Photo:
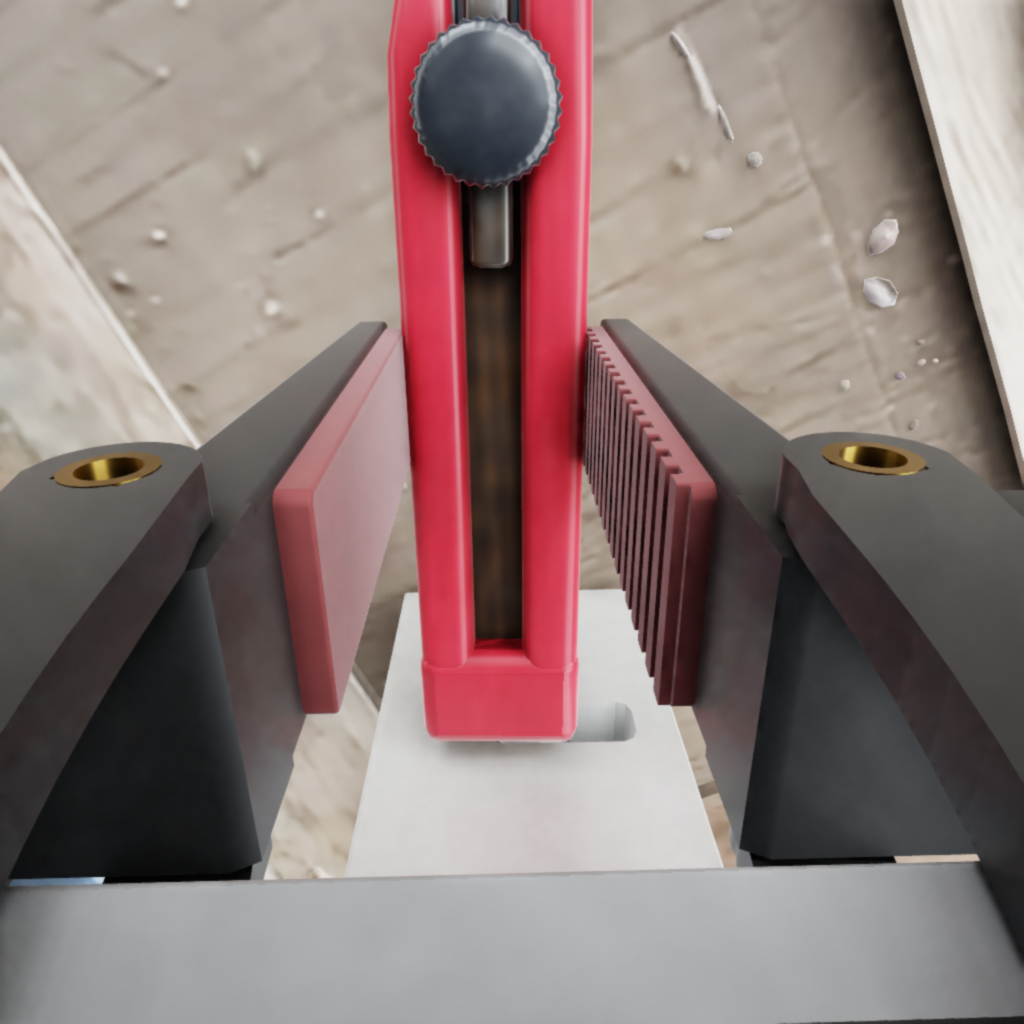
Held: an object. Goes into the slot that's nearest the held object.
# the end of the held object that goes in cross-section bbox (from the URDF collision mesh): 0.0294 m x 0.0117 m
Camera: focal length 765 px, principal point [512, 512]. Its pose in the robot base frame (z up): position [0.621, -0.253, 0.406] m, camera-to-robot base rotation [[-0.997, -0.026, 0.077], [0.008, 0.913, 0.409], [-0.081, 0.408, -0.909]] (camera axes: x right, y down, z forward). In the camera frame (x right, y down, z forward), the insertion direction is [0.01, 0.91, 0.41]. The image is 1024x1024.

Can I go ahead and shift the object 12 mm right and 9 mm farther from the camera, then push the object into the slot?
Not yet. Turn the object 2° counterclockwise, as seen from its tail end. Then make that move, and guide it straight in.

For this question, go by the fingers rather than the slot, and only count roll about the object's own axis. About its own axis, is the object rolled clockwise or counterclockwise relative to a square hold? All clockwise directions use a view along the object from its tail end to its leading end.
clockwise

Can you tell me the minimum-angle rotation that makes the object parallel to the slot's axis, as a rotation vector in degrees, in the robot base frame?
[-1, 0, 0]

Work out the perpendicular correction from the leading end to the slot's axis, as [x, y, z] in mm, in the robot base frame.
[-11.8, 0.0, -9.5]

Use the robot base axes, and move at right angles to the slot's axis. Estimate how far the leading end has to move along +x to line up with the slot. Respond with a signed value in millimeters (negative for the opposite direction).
-12

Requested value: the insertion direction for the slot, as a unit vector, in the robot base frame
[0.00, 1.00, 0.00]

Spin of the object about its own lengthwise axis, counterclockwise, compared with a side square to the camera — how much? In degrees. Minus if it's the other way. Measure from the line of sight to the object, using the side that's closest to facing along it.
-3

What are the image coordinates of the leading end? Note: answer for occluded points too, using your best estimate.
[501, 728]

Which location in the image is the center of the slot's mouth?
[561, 721]

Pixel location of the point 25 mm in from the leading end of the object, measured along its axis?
[499, 618]

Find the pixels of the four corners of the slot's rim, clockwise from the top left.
[489, 703], [629, 701], [639, 741], [489, 743]

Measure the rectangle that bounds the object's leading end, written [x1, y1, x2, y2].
[426, 710, 574, 746]

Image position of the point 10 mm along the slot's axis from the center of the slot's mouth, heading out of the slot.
[562, 682]

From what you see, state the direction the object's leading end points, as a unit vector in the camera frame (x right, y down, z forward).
[0.01, 0.92, 0.39]

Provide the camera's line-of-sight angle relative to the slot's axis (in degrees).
51

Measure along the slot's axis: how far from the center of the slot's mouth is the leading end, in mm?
6 mm

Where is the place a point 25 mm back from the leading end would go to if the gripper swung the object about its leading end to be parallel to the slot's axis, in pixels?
[499, 619]

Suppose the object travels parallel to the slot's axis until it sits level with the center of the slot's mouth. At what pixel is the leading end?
[501, 750]
